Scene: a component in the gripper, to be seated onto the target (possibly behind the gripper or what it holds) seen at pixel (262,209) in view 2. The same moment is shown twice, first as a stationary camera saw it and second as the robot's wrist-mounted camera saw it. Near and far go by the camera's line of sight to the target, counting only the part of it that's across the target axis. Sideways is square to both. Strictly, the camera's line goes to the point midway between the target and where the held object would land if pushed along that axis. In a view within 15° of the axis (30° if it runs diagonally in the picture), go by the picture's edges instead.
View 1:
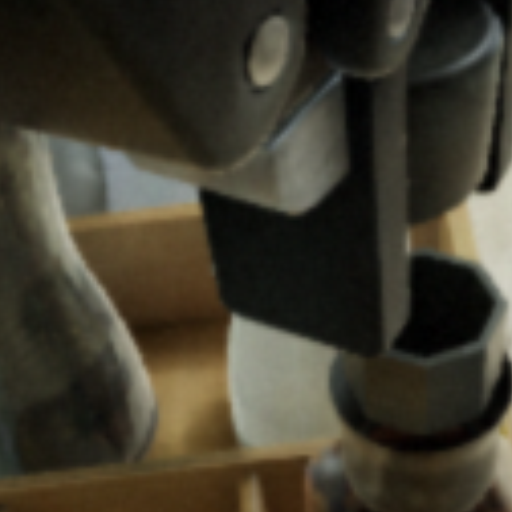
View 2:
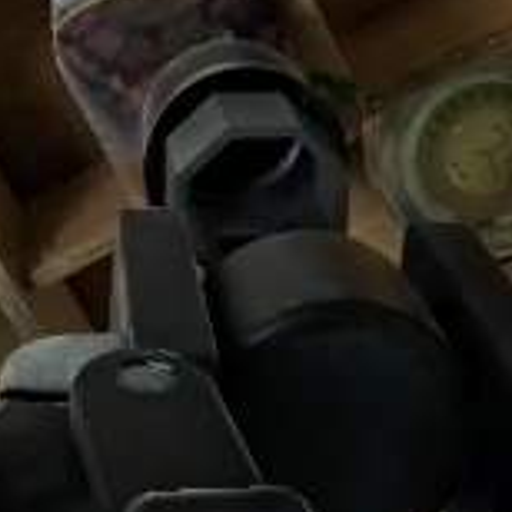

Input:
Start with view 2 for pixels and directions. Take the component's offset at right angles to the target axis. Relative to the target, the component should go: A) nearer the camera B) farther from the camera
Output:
A

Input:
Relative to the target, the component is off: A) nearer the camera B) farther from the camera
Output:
B

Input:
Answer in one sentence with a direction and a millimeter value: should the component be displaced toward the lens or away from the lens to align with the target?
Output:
It should be displaced 7 mm toward the lens.
